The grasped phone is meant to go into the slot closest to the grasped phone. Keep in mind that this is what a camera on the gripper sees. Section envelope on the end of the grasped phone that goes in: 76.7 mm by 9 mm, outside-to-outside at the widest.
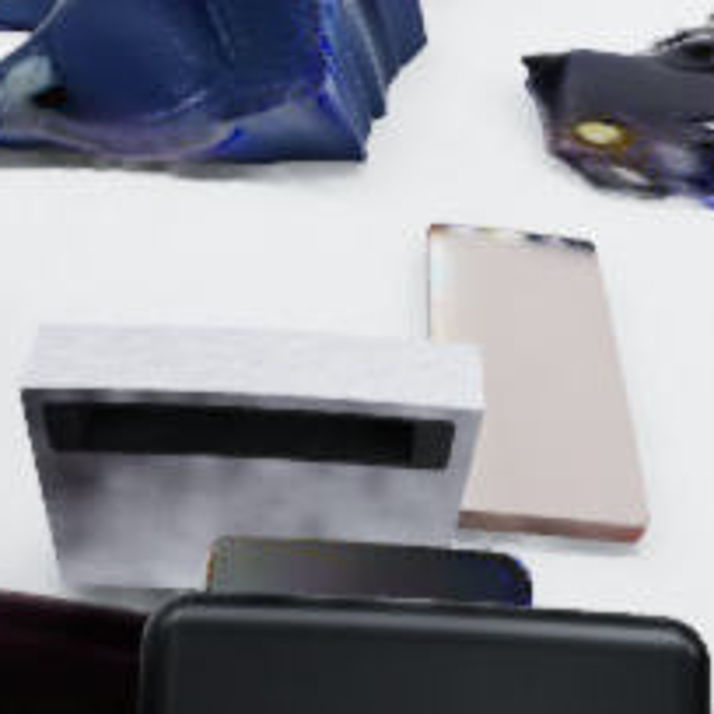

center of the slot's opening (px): (246, 433)
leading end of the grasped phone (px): (369, 550)
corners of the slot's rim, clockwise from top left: (78, 406), (418, 423), (410, 464), (85, 448)
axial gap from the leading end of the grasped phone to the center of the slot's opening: 0.0274 m
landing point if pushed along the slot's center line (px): (371, 467)

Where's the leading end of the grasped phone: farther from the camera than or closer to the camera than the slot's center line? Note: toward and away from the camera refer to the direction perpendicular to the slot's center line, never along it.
farther

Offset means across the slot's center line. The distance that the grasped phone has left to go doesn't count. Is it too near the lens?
No

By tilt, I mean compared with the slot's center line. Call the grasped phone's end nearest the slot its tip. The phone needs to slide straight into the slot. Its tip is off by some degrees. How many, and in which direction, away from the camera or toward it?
7 degrees, toward the camera.

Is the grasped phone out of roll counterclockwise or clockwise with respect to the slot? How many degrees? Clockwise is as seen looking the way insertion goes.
counterclockwise, 1°
